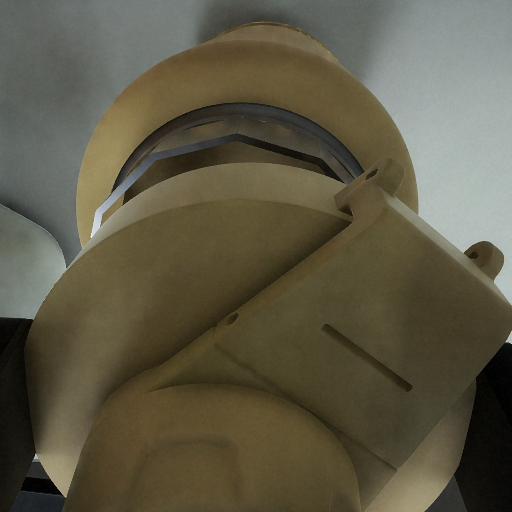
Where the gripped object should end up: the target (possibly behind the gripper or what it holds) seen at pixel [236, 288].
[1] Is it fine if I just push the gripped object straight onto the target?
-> No. Move the gripped object 0.004 m left and 0.004 m to the near side. Then push it straight on.
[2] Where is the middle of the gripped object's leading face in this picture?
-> [251, 347]
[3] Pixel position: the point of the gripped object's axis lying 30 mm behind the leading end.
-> [241, 464]
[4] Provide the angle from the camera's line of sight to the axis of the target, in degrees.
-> 26.5°
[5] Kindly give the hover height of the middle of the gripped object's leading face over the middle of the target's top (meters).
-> 0.015 m
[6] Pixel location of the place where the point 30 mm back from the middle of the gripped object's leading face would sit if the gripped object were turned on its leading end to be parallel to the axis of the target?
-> [240, 464]
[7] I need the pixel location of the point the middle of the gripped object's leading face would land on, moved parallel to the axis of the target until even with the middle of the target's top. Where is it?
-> [254, 308]
